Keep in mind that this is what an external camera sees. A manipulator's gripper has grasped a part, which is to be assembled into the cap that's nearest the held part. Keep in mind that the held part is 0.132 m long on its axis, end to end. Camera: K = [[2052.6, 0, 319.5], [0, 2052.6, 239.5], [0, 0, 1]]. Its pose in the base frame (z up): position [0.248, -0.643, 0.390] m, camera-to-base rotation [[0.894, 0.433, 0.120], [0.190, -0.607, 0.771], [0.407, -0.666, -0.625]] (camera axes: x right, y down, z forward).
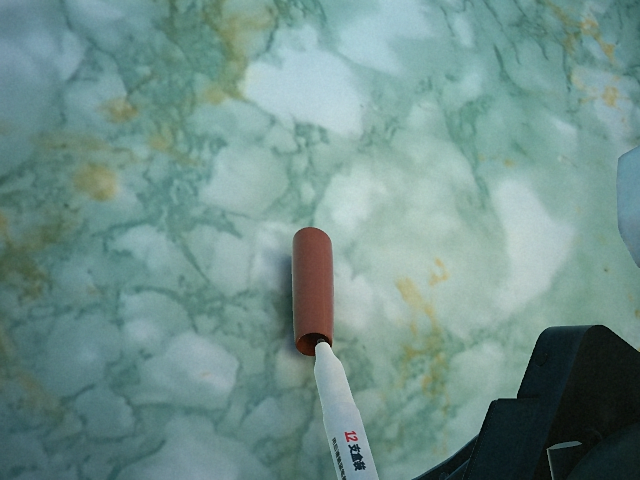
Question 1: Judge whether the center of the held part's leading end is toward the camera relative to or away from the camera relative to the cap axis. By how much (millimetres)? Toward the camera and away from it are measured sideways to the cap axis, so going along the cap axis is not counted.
toward, 4.6 mm

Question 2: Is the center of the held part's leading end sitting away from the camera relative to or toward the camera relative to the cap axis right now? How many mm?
toward, 4.6 mm

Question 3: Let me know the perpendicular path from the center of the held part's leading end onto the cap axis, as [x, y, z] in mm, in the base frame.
[0.2, 0.1, -4.9]

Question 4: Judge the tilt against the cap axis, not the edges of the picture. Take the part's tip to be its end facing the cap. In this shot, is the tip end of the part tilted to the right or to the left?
It's tilted to the left.

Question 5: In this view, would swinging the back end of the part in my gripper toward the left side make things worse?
No

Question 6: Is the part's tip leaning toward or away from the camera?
It's leaning away from the camera.

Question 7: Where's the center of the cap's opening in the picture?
[313, 344]

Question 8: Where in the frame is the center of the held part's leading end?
[320, 339]

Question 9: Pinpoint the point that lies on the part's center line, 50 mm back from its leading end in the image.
[352, 459]

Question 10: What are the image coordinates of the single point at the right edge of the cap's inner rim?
[330, 344]

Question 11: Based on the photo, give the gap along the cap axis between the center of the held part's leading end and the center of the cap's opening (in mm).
2.5 mm

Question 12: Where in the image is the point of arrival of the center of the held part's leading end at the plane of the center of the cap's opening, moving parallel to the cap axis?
[320, 333]
